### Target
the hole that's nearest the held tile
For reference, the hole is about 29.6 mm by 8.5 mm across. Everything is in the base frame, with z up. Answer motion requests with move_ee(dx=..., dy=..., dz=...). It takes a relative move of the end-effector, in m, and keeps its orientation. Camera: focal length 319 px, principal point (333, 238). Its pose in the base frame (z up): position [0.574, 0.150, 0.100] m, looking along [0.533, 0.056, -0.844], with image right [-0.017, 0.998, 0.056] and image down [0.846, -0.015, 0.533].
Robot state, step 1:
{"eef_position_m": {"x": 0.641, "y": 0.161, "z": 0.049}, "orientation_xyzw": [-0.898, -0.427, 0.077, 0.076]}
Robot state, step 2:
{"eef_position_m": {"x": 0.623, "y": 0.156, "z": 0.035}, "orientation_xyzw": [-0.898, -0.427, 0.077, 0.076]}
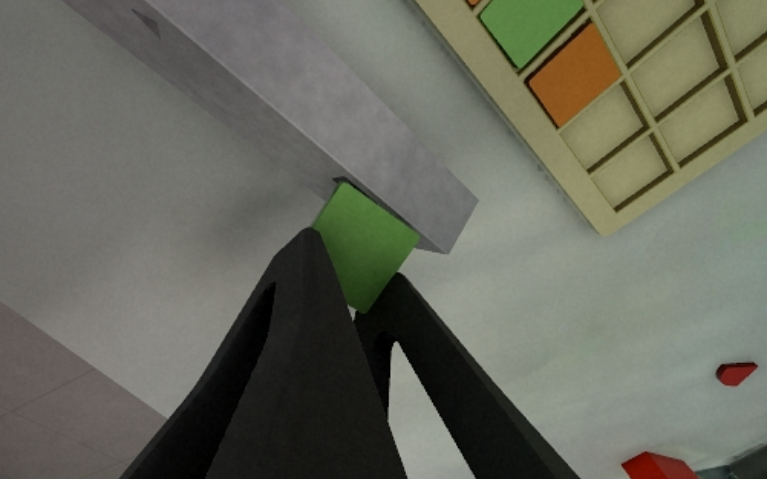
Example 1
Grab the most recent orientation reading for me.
[-0.898, -0.427, 0.077, 0.076]
